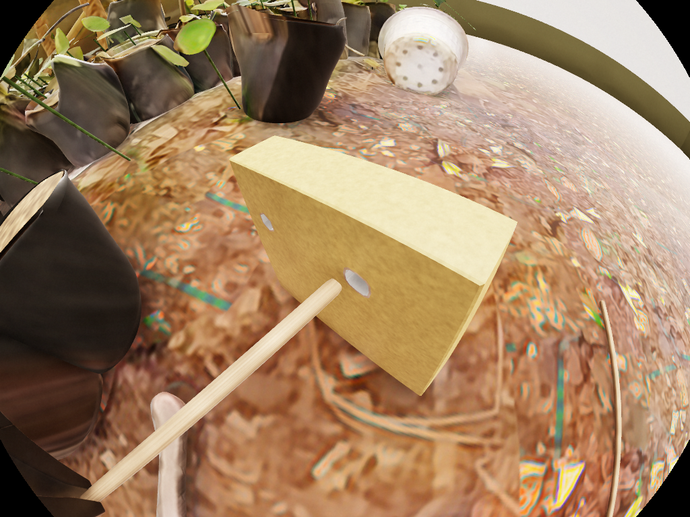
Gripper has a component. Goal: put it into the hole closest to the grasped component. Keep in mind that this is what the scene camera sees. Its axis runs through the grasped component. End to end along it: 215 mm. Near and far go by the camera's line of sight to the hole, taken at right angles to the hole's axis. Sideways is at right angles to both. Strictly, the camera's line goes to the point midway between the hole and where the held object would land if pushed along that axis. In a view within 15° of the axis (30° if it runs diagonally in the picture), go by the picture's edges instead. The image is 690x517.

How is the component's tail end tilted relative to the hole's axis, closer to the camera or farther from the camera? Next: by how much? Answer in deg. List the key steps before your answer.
Leading end at (336, 284)
50 mm back along its center line: (212, 395)
If it were straight, that would be at (211, 393)
The difference has a component of 0.3 px closer to the camera
At about 0.83 px/mm, that's 0.3 / 0.83 = 0.4 mm
Its tail end leans asin(0.4 / 50) = 0° that way
Answer: 0°
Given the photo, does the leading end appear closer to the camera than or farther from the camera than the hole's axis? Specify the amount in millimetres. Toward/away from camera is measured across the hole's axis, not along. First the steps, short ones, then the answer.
Leading end at (336, 284), hole at (356, 283)
Gap along the axis ≈ 3.8 mm
Pushed straight in, it lands at (345, 276)
Its miss has a component of 4.1 px farther from the camera
Scale that way ≈ 1.32 px/mm
Offset = 4.1 / 1.32 = 3.1 mm
Answer: farther, 3.1 mm
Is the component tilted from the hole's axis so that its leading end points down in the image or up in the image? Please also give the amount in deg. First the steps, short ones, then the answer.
Leading end at (336, 284)
50 mm back along its center line: (212, 395)
If it were straight, that would be at (211, 393)
The difference has a component of 1.5 px down in the image
At about 3.66 px/mm, that's 1.5 / 3.66 = 0.4 mm
Its tail end leans asin(0.4 / 50) = 0° that way
Answer: 0°
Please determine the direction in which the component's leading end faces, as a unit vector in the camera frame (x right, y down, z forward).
[0.67, -0.59, 0.45]
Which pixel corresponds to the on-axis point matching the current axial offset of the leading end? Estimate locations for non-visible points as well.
(348, 290)
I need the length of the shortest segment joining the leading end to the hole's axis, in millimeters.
5.0 mm
